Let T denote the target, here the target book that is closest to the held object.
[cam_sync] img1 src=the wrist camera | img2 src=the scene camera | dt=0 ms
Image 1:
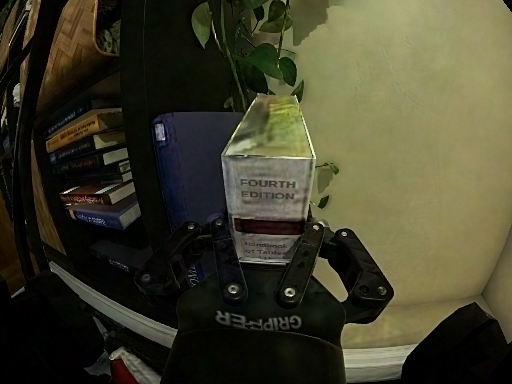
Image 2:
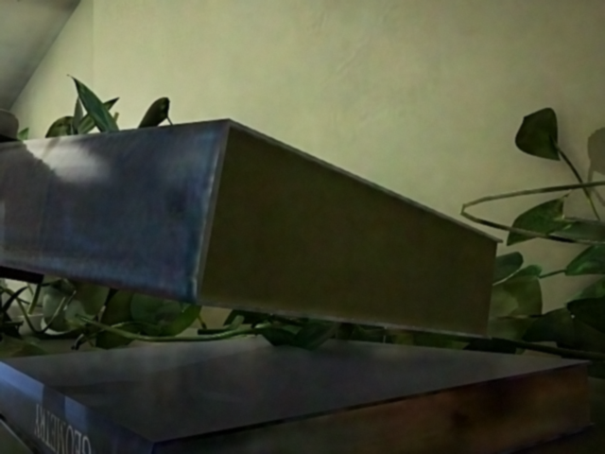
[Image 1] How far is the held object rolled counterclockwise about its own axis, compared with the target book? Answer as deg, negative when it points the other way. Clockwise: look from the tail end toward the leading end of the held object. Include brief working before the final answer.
Across its leading end, its midline runs from (247, 109) to (253, 263)
Matched to the target book, that would run from (251, 106) to (250, 278)
So it's rolled about 15° counterclockwise
Answer: 15

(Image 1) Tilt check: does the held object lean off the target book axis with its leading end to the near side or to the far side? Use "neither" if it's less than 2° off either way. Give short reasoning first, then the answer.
If it were straight, the held object would be seen about 72° from end-on
It's seen about 83° from end-on
Its tail end leans 83 - 72 = 11° to the far side, so its leading end points to the near side
Answer: Near side

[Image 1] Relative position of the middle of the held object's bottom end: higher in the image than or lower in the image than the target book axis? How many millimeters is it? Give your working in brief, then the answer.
Leading end at (251, 206), target book at (232, 206)
Gap along the axis ≈ 35.6 mm
Pushed straight on, it lands at (224, 205)
Its miss has a component of 0.6 px toward the top of the picture
Scale that way ≈ 0.75 px/mm
Offset = 0.6 / 0.75 = 0.8 mm
Answer: Higher, 0.8 mm

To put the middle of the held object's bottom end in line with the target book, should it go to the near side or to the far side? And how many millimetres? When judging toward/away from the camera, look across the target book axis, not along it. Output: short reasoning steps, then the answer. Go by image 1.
Image 1: leading end at (251, 206), target book at (232, 206)
Image 2: leading end at (197, 292), target book at (252, 360)
Let g be the gap along the axis, d the offset away from image 1's camera, and s the offset downward in image 1
s ≈ -0.9 mm
In image 1 it looks 22.4 mm out along the axis: 0.92 g + 0.38 d = 22.4
In image 2 it looks -27.4 mm across the axis (right is positive): 0.99 d + 0.1 s = -27.4
Solving: g = 35.7 mm, d = -27.6 mm
Answer: Far side, 27.6 mm
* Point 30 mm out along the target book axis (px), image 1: (253, 207)
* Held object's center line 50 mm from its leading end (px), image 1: (292, 208)
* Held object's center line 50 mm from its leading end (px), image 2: (213, 197)
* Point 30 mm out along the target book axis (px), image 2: (250, 301)
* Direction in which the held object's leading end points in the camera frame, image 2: [-0.15, 0.98, -0.11]
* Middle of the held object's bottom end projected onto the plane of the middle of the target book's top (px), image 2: (198, 363)
